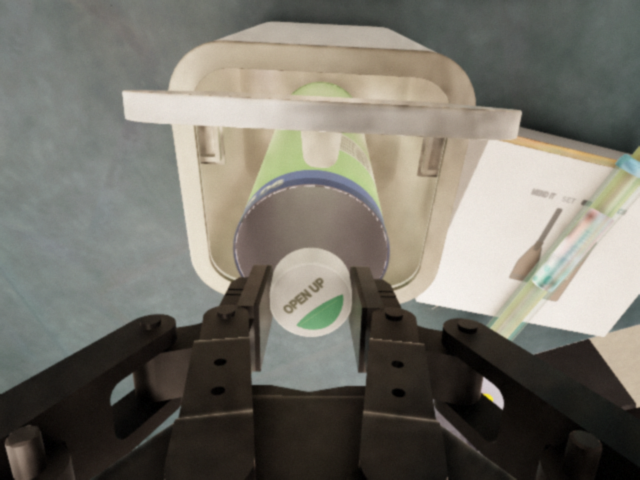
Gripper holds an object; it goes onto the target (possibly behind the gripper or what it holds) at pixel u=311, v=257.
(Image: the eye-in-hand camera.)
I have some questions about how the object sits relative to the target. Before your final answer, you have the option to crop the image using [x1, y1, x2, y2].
[90, 130, 430, 470]
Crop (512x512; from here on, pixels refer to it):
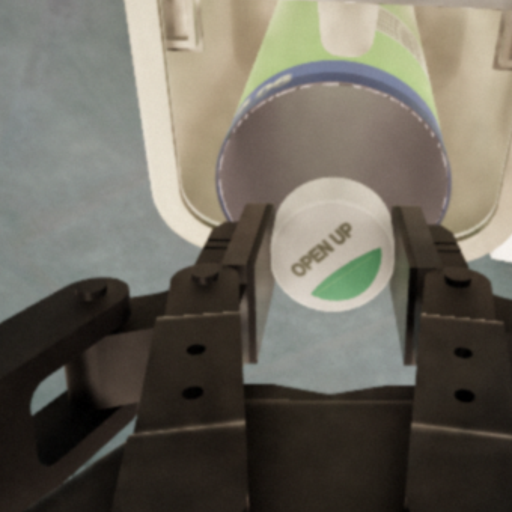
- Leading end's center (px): (333, 232)
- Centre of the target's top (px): (333, 191)
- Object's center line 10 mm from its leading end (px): (332, 250)
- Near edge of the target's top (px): (340, 82)
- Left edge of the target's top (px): (213, 183)
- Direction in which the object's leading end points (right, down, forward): [-0.01, -0.34, 0.94]
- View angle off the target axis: 34°
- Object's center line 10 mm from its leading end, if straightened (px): (331, 257)
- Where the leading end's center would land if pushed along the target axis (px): (335, 193)
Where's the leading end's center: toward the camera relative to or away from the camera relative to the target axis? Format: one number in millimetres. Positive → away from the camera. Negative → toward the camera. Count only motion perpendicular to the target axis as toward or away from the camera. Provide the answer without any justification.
+0.4
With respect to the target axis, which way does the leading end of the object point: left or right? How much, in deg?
1° left
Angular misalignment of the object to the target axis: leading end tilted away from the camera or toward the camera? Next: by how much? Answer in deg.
12° away
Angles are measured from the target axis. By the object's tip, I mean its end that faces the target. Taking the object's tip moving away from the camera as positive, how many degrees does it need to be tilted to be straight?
-12°
